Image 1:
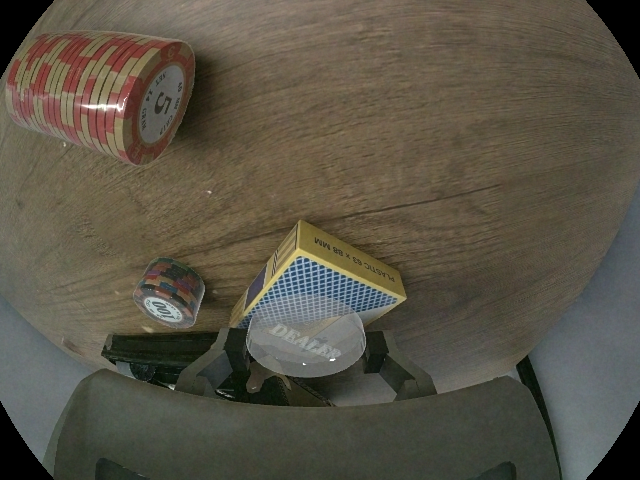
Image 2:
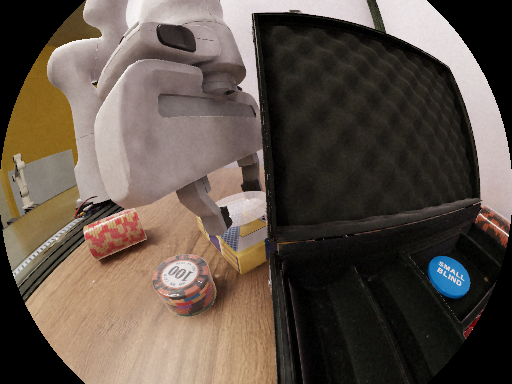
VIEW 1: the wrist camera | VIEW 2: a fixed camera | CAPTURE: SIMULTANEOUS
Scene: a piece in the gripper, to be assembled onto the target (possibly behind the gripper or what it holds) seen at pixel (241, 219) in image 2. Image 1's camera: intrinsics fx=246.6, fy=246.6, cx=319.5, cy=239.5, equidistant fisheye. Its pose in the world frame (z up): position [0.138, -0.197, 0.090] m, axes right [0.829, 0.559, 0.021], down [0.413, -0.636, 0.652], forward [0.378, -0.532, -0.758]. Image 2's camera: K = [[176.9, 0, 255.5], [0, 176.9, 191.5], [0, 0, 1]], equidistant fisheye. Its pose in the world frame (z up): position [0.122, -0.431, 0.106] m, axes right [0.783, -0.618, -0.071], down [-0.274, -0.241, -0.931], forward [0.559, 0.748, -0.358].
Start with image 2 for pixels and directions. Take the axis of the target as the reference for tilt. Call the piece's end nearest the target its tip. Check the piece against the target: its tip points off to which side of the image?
Right
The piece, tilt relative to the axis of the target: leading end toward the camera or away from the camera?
toward
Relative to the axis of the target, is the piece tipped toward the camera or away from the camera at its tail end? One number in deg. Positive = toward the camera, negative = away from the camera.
-5
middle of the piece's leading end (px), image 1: x=306, y=334
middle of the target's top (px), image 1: x=306, y=322
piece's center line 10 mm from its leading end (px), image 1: x=306, y=350
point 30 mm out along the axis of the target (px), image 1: x=306, y=373
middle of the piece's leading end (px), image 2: x=239, y=212
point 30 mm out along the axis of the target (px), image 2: x=238, y=191
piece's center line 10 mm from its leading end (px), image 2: x=236, y=202
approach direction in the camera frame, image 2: [0.07, 0.93, 0.36]
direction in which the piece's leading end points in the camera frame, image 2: [0.24, 0.93, 0.28]
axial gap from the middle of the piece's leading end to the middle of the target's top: 8.4 mm
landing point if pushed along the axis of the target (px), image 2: x=240, y=219
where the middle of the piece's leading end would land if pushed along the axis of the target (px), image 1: x=306, y=321
